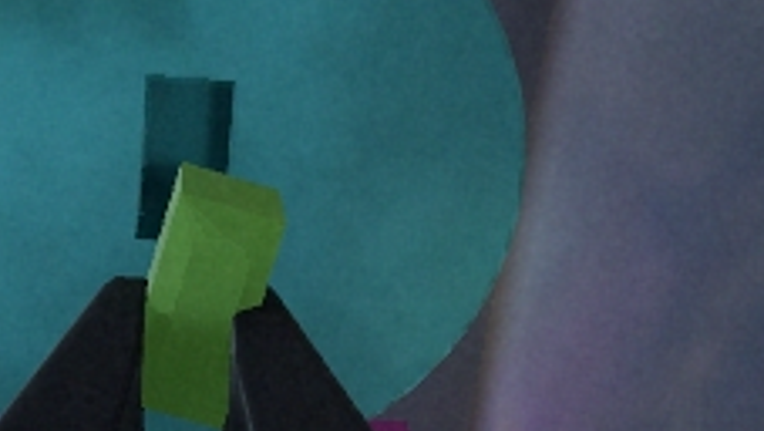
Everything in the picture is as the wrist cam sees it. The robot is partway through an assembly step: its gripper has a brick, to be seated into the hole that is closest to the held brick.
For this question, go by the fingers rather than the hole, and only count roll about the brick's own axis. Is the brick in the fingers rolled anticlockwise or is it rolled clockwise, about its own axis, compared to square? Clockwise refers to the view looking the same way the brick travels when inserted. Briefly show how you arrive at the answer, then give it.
Across its leading end, its midline runs from (153, 258) to (249, 286)
Square in the fingers, that would run from (151, 270) to (252, 274)
So it's rolled about 14° clockwise
Answer: clockwise

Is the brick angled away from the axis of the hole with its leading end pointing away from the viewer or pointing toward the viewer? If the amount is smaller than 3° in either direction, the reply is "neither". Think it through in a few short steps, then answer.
Leading end at (201, 272)
10 mm back along its center line: (201, 314)
If it were straight, that would be at (198, 326)
The difference has a component of 12.7 px toward the viewer
At about 12.97 px/mm, that's 12.7 / 12.97 = 1.0 mm
Its back end leans asin(1.0 / 10) = 6° that way, so its leading end points away from the viewer
Answer: away

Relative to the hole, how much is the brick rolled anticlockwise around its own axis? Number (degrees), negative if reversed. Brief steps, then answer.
Across its leading end, its midline runs from (153, 258) to (249, 286)
Matched to the hole, that would run from (151, 268) to (251, 275)
So it's rolled about 12° clockwise
Answer: -12
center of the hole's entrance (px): (184, 161)
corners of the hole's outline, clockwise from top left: (146, 74), (235, 81), (222, 245), (135, 239)
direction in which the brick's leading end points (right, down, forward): [-0.01, -0.10, 0.99]
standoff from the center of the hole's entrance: 27.5 mm
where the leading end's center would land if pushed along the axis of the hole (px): (207, 160)
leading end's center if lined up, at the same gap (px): (173, 272)
